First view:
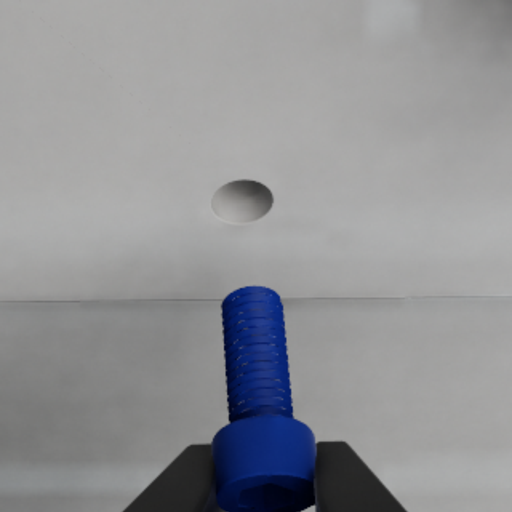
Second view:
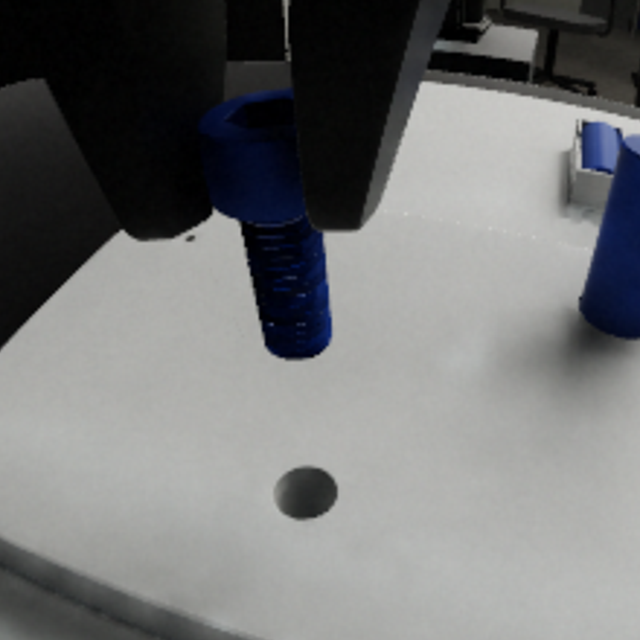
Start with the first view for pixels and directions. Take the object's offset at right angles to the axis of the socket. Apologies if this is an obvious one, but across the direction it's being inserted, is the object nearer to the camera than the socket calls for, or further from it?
nearer
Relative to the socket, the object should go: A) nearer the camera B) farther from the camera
B
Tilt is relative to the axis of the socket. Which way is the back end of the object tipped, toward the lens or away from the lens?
Away from the lens
